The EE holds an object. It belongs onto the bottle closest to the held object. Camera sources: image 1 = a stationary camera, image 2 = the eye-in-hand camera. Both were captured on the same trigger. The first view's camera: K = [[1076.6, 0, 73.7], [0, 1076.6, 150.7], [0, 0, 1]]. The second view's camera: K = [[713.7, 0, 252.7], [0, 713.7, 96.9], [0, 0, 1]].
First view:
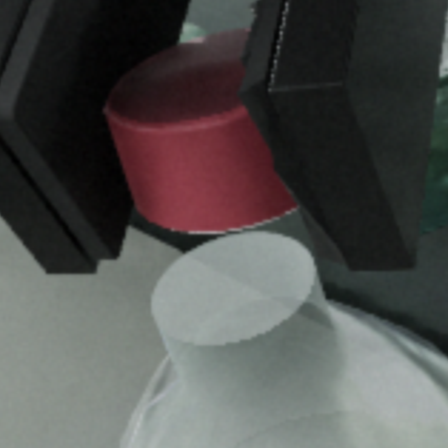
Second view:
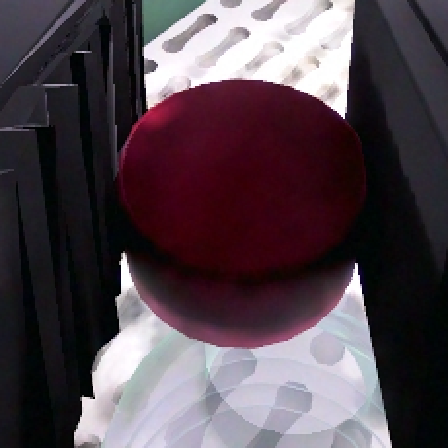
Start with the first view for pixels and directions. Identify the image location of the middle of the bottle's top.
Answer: [231, 285]

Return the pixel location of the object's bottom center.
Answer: [239, 177]

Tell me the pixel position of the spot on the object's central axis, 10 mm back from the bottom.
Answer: [217, 103]

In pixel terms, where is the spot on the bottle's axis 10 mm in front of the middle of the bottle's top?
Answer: [209, 225]

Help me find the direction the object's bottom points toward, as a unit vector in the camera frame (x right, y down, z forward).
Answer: [0.31, 0.86, 0.41]

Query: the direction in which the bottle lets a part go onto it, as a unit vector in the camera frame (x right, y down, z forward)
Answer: [0.34, 0.81, 0.47]

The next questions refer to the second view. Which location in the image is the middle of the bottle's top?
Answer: [292, 346]

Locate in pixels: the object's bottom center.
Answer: [241, 242]

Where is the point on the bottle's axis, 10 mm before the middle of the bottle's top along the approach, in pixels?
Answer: [298, 301]

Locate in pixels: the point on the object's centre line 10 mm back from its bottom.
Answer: [242, 188]

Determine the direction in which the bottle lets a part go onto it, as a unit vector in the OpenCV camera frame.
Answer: [-0.03, 0.75, 0.66]

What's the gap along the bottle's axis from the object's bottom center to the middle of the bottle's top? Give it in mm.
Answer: 18 mm

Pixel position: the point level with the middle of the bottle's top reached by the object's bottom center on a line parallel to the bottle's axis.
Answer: [238, 331]

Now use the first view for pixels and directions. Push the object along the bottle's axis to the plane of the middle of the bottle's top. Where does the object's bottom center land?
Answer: [278, 293]

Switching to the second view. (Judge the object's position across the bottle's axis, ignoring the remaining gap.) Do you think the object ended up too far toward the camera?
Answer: No

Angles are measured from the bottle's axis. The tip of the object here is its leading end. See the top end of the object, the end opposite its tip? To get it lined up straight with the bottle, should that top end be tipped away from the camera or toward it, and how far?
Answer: Away from the camera, 5 degrees.

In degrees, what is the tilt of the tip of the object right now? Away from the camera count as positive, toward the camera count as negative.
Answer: +5°

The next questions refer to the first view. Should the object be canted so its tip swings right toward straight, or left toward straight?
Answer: Right

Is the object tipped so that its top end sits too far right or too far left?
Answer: right
